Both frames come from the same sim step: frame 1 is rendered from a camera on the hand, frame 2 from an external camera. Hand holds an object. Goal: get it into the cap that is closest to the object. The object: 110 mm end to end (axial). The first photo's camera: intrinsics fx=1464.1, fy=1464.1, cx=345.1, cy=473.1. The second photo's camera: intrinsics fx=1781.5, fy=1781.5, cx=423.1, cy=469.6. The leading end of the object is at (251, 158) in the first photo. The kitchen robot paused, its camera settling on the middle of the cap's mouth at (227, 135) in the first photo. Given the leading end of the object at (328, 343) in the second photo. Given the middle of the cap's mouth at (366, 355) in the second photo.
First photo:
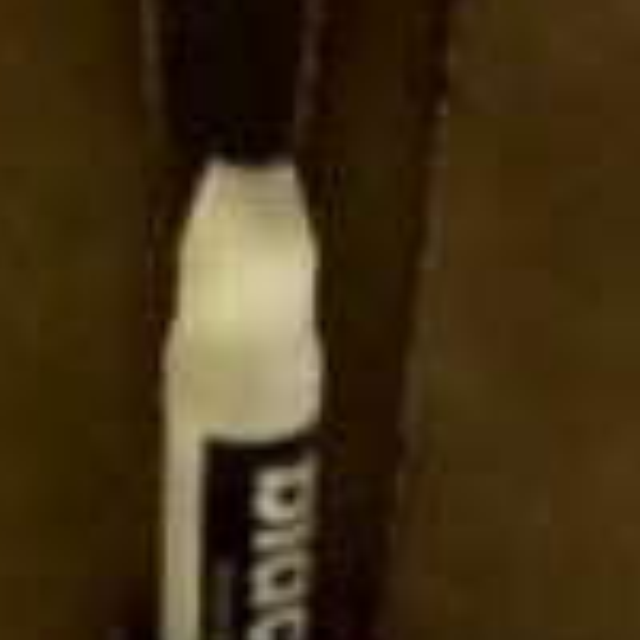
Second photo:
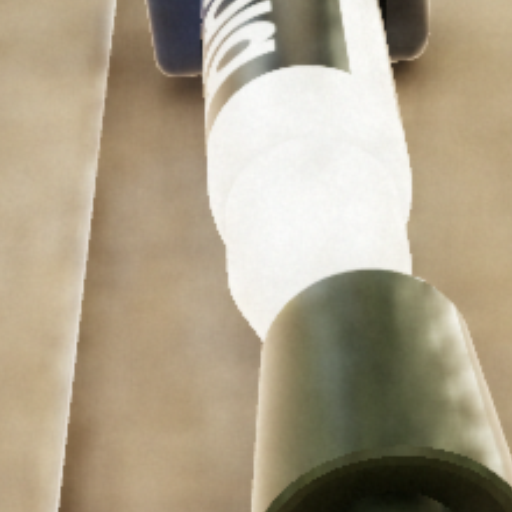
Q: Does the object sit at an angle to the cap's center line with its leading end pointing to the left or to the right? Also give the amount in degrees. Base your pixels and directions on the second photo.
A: Right, 0.3°

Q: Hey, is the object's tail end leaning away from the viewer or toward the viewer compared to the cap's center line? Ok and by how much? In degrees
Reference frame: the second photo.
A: Away, 0.4°

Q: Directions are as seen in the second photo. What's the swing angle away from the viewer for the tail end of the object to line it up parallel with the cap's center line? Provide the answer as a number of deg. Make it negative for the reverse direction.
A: -0.4
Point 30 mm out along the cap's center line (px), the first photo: (217, 398)
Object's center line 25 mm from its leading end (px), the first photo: (242, 376)
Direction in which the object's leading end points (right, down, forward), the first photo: [0.07, -0.87, -0.48]
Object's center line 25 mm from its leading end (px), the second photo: (309, 177)
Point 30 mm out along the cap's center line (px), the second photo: (339, 155)
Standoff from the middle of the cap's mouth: 2.4 mm
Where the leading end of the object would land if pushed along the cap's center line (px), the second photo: (330, 361)
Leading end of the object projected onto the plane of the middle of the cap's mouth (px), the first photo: (252, 136)

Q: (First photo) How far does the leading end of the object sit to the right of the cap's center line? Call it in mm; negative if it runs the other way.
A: +2.7
